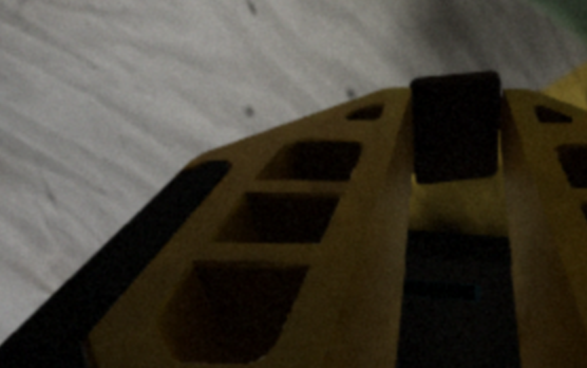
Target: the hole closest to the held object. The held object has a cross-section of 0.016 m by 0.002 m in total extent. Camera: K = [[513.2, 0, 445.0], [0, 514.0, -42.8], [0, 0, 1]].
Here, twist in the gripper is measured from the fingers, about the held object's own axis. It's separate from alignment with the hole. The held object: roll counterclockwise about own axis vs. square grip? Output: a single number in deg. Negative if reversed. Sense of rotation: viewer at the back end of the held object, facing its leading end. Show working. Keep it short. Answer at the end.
Across its leading end, its midline runs from [414, 182] to [496, 172]
Square in the fingers, that would run from [414, 177] to [497, 177]
So it's rolled about 9° counterclockwise
So: 9

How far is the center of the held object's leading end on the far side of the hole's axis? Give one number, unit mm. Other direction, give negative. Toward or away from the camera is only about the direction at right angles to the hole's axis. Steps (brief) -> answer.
Leading end at [456, 177], hole at [435, 290]
Gap along the axis ≈ 31.6 mm
Pushed straight in, it lands at [455, 268]
Its miss has a component of 21.1 px farther from the camera
Scale that way ≈ 4.74 px/mm
Offset = 21.1 / 4.74 = 4.5 mm
So: 4.5

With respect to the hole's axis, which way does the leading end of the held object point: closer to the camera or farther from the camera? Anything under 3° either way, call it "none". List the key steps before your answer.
If it were straight, the held object would be seen about 37° from end-on
It's seen about 42° from end-on
Its back end leans 42 - 37 = 5° farther from the camera, so its leading end points closer to the camera
So: closer

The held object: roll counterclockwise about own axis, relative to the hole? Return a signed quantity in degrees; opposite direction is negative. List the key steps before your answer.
Across its leading end, its midline runs from [414, 182] to [496, 172]
Matched to the hole, that would run from [415, 175] to [497, 179]
So it's rolled about 12° counterclockwise
So: 12

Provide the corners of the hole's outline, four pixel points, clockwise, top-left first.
[397, 279], [474, 285], [474, 300], [395, 294]

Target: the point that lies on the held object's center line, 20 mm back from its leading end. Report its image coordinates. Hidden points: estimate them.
[455, 95]

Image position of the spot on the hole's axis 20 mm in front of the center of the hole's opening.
[433, 235]

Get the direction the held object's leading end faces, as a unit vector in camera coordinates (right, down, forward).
[0.01, 0.91, 0.42]
